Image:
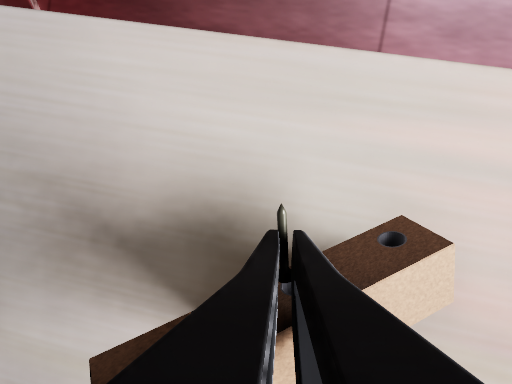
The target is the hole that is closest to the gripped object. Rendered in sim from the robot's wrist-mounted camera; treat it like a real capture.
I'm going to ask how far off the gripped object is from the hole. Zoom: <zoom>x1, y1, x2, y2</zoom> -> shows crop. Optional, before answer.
<zoom>200, 190, 370, 360</zoom>
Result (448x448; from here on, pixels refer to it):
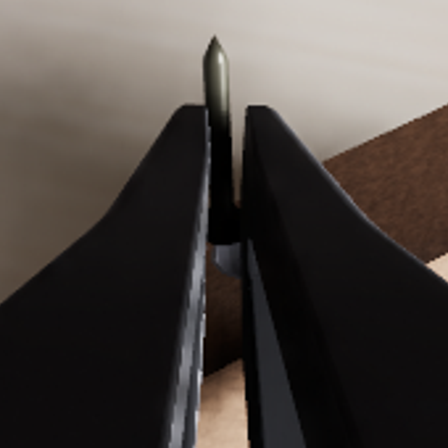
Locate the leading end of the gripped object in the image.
(223, 228)
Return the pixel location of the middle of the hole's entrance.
(252, 250)
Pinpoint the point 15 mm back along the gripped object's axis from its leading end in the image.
(218, 119)
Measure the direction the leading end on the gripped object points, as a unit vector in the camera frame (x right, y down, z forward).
[0.07, 0.88, 0.47]
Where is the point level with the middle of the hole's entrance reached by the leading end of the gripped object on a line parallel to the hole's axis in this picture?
(232, 274)
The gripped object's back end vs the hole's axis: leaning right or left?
Right
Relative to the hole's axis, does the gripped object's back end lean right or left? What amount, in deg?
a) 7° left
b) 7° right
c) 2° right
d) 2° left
b
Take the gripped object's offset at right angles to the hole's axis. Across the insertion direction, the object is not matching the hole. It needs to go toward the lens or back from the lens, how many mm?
Back from the lens, 4 mm.
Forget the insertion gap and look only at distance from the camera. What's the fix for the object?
Move it away from the camera.
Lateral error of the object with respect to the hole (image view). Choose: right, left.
Left
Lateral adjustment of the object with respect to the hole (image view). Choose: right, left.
Right
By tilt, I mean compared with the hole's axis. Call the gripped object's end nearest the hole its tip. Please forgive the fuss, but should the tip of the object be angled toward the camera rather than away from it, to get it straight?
Yes
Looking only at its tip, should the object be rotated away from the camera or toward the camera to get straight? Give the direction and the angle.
Toward the camera, 2°
